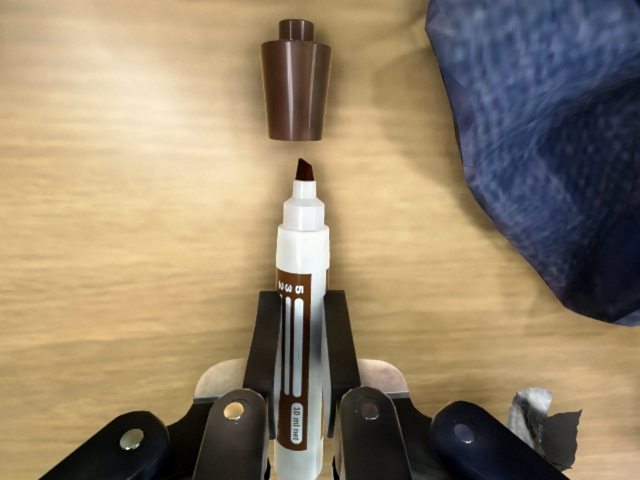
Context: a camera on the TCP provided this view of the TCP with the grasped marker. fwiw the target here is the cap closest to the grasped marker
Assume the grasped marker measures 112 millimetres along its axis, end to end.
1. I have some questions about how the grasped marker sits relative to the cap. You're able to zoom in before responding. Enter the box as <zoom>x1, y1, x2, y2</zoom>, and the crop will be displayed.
<zoom>240, 110, 390, 260</zoom>
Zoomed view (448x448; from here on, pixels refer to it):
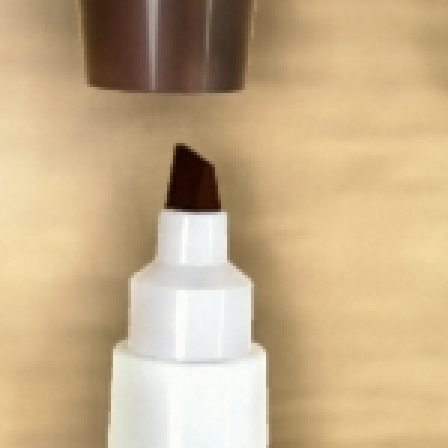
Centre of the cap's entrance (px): [166, 86]
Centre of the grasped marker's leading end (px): [191, 144]
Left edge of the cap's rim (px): [91, 84]
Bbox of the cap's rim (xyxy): [92, 80, 238, 93]
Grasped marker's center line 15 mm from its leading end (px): [188, 293]
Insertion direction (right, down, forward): [0.03, -0.94, -0.35]
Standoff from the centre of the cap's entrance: 6 mm
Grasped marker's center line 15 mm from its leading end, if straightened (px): [189, 290]
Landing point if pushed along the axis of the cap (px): [192, 85]
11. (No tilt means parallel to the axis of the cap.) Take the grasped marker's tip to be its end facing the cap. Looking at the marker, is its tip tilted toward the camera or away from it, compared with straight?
away
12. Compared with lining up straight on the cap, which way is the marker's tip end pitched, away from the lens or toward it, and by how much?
Away from the lens, 5.9°
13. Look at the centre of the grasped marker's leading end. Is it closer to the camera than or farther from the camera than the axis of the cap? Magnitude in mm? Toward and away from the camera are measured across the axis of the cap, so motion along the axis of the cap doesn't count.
Hard to tell from this view: somewhere between 8 mm closer and 7 mm farther. I'd look again from closer, or from another side.
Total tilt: 5.9°
